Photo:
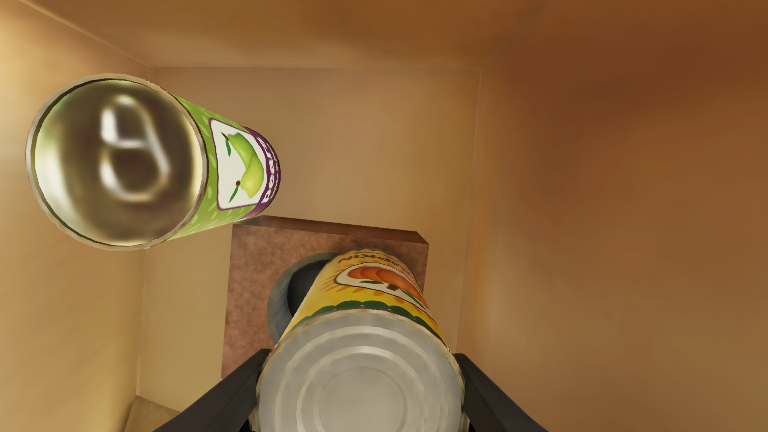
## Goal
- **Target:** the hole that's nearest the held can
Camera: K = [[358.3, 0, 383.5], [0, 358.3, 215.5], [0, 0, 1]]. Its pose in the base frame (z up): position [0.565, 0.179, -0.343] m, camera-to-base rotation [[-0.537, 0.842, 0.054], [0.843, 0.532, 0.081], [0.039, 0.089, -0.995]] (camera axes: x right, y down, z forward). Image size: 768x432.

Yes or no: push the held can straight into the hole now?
No. Shift the held can 0.016 m to the left and 0.010 m away from the viewer. Then slide it straight in.

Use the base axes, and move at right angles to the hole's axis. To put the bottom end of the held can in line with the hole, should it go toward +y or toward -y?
-y

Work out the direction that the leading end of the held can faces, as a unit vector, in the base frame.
[0.01, 0.01, -1.00]

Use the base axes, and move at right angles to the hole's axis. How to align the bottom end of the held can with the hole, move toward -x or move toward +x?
+x
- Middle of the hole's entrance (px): (330, 314)
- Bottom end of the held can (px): (365, 301)
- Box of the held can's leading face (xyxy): [310, 247, 420, 354]
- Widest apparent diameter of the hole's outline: 114 px
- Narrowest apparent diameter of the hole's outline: 109 px
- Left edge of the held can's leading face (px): (310, 292)
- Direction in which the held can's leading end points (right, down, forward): [-0.04, -0.08, 1.00]
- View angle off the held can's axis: 18°
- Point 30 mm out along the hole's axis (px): (322, 341)
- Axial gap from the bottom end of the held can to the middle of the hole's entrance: 0.001 m
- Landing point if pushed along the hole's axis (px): (365, 301)
